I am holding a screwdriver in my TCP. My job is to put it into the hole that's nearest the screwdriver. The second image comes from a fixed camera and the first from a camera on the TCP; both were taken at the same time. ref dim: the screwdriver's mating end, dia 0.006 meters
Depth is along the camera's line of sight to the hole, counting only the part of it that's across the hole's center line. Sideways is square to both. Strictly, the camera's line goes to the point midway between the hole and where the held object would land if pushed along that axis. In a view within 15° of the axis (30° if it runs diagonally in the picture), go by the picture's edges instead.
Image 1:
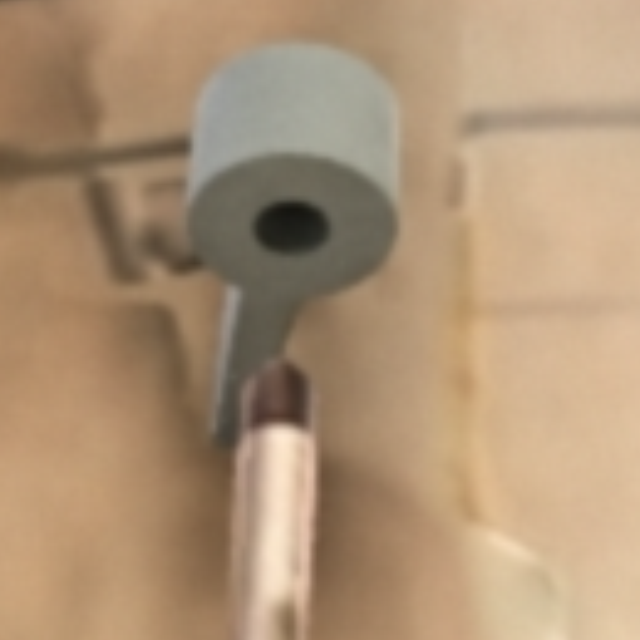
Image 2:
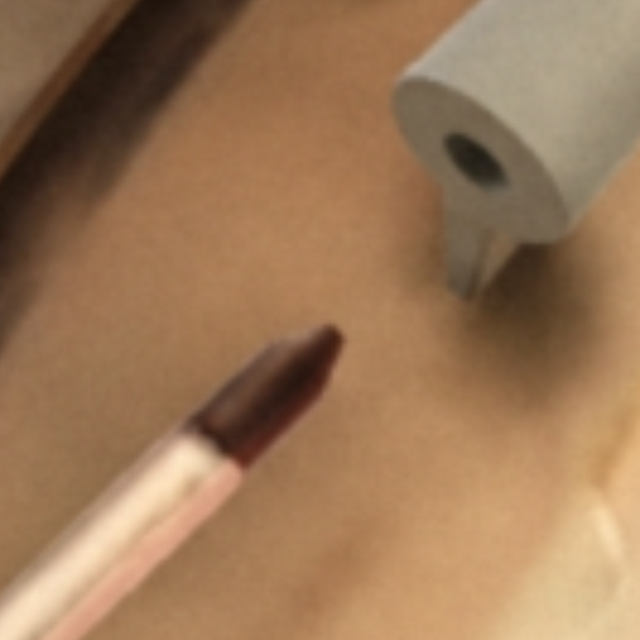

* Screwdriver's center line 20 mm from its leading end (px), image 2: (147, 512)

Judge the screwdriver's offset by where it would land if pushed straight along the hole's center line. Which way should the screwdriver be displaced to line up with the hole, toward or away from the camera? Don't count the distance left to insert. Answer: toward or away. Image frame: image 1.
toward

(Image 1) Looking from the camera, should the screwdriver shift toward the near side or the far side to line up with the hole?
Near side
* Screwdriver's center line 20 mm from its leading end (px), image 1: (274, 494)
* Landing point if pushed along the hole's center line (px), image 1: (287, 248)
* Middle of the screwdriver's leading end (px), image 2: (335, 333)
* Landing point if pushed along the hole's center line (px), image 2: (475, 179)
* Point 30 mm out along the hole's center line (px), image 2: (219, 447)
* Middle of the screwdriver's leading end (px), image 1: (281, 366)
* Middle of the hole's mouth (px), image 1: (291, 228)
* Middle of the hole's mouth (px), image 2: (476, 164)

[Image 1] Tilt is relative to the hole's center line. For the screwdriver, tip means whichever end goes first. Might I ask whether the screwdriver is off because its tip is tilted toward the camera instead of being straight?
No
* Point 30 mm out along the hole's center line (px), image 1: (281, 443)

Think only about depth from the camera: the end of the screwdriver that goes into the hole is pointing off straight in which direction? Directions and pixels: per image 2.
Away from the camera

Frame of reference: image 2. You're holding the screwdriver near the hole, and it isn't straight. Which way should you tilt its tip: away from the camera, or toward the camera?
toward

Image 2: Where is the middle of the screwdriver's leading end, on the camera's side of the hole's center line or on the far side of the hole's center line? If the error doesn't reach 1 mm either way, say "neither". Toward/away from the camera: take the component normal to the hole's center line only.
Far side

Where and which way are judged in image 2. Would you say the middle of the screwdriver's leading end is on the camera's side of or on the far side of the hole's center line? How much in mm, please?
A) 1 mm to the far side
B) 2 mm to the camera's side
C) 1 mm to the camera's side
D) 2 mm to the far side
D
